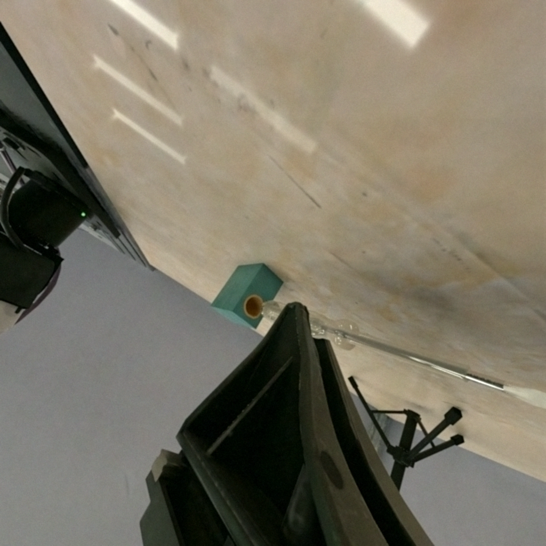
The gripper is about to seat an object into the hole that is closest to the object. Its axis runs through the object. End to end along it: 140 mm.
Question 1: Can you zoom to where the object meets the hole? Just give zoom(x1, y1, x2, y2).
zoom(200, 260, 300, 360)
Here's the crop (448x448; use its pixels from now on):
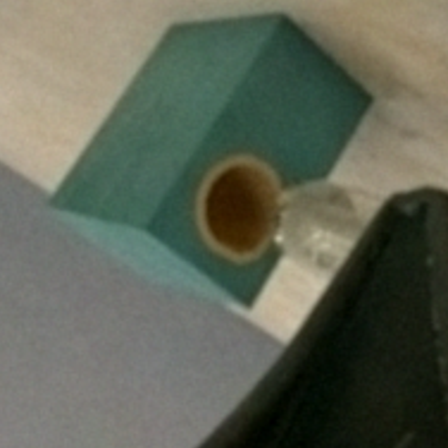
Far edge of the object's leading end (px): [333, 225]
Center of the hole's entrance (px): [241, 209]
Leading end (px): [300, 219]
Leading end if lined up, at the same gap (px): [332, 225]
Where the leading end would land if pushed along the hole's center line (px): [212, 204]
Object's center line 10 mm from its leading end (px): [334, 230]
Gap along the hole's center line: 28.9 mm
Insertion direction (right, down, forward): [-0.58, 0.02, 0.82]
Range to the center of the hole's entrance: 20.3 cm

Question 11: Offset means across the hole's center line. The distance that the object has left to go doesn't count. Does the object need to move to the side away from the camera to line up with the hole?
Yes

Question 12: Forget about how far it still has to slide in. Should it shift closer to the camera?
No

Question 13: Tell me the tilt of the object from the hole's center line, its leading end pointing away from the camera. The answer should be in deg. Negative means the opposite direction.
3
